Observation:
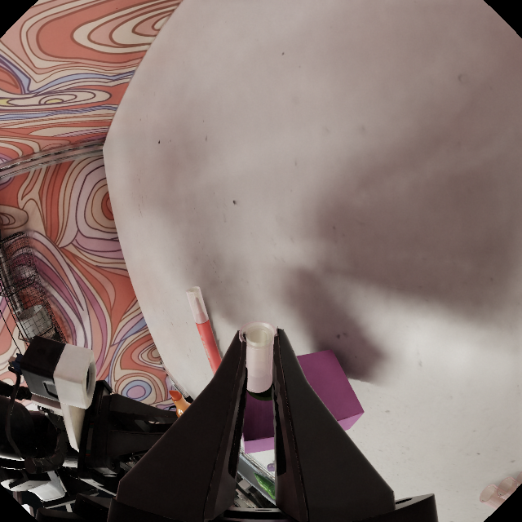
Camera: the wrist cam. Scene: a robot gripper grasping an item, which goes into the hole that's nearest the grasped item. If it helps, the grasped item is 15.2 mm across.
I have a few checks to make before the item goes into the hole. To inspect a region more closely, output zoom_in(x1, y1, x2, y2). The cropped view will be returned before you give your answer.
zoom_in(200, 310, 310, 420)
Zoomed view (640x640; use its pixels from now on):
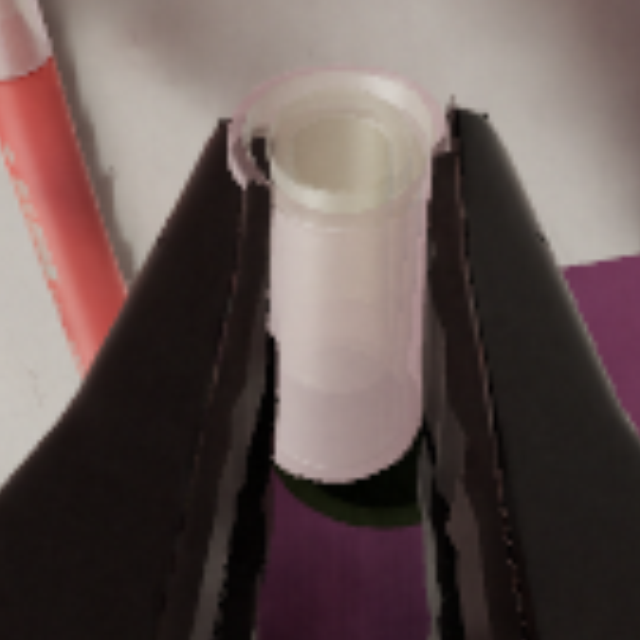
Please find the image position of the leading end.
(333, 407)
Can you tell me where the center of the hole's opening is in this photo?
(379, 430)
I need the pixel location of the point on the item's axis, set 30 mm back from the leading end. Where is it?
(338, 197)
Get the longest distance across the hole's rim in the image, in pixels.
185 px
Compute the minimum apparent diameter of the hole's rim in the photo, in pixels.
150 px
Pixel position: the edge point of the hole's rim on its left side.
(287, 422)
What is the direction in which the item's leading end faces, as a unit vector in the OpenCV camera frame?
[-0.02, 0.86, 0.52]
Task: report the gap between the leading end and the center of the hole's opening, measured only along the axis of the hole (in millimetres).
3.5 mm
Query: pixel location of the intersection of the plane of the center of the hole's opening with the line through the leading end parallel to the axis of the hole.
(332, 427)
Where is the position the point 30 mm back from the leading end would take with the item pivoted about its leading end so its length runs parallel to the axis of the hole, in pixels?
(347, 184)
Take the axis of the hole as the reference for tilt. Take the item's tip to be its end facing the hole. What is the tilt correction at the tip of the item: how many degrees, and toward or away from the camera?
2° toward the camera
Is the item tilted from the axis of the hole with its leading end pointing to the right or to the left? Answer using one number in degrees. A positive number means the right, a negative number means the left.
1
